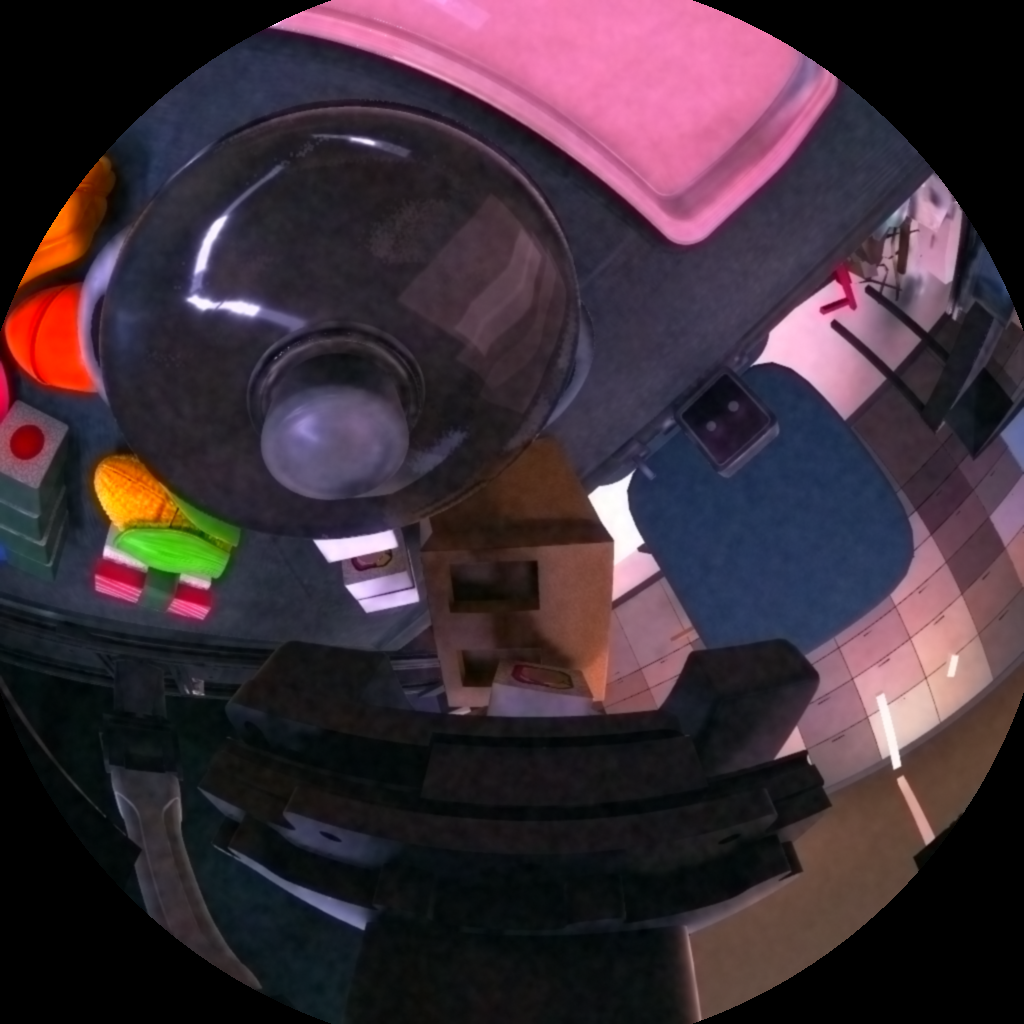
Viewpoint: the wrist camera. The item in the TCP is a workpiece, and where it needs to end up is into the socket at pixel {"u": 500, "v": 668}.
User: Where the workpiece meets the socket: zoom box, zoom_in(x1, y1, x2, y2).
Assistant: zoom_in(370, 600, 670, 900)
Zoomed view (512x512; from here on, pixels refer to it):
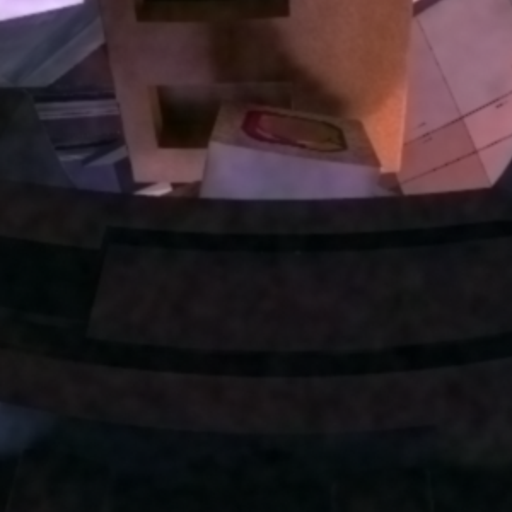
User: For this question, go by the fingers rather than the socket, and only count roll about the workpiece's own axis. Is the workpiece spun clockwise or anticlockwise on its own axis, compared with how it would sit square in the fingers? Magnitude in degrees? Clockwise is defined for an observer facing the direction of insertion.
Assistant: 10° clockwise
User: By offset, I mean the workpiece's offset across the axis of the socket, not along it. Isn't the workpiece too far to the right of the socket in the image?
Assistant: Yes
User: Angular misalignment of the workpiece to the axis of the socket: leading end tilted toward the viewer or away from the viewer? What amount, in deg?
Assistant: 23° away
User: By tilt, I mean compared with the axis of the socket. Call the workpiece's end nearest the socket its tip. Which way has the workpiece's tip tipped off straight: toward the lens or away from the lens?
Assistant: Away from the lens, by 23°.
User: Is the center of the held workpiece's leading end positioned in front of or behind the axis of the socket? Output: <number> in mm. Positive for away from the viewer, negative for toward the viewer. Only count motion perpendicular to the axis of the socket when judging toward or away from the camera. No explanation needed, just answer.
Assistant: 3.2
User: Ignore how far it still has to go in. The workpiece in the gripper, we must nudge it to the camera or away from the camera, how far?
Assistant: To the camera, 3.2 mm.
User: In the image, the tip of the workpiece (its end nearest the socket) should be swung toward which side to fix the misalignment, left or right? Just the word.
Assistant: left
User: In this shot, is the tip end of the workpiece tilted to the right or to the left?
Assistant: It's tilted to the right.
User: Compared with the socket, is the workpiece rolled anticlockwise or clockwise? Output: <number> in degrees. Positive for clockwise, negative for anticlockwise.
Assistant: 13
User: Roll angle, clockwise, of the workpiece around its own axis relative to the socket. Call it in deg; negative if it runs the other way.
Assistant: 13
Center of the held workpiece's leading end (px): [285, 147]
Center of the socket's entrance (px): [222, 117]
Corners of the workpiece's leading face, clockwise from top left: [223, 98], [361, 120], [344, 191], [209, 170]
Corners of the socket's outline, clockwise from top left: [146, 84], [292, 80], [293, 146], [157, 149]
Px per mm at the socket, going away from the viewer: 2.8
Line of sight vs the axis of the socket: 39°
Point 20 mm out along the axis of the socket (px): [218, 166]
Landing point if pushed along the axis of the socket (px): [284, 126]
